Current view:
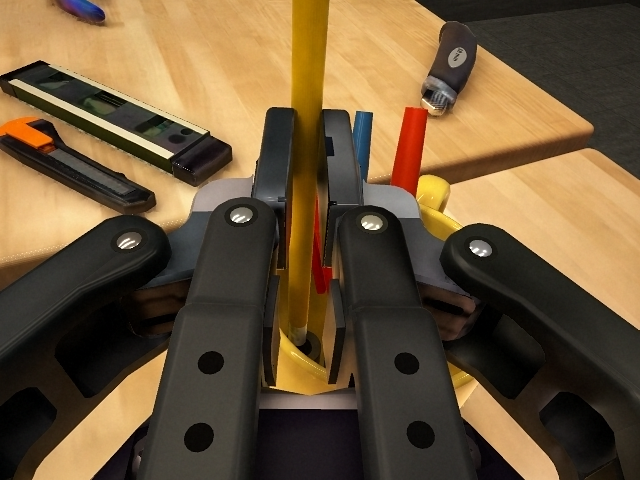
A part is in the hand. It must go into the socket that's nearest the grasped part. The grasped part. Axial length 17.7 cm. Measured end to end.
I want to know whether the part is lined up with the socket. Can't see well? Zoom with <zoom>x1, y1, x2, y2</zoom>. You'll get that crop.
<zoom>240, 280, 340, 380</zoom>
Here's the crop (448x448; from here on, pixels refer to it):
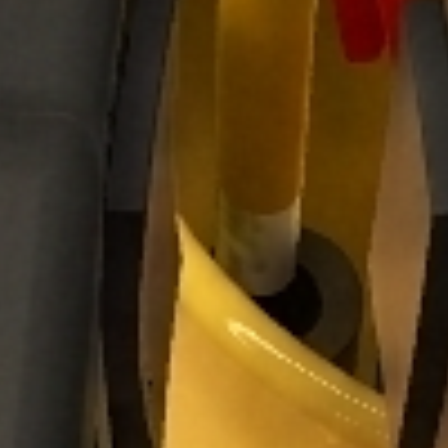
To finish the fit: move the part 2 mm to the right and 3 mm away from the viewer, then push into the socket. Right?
No. That move goes the wrong way. Shift the part 2 mm to the right and 3 mm toward the viewer. Then slide it straight in.
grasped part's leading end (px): (254, 261)
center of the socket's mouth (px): (276, 296)
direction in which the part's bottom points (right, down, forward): [-0.06, 0.68, 0.73]
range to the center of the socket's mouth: 19.7 cm
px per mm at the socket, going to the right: 10.7
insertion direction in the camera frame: [-0.07, 0.69, 0.72]
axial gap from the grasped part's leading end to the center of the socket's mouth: 1 mm
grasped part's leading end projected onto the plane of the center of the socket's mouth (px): (254, 266)
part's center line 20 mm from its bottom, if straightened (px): (262, 139)
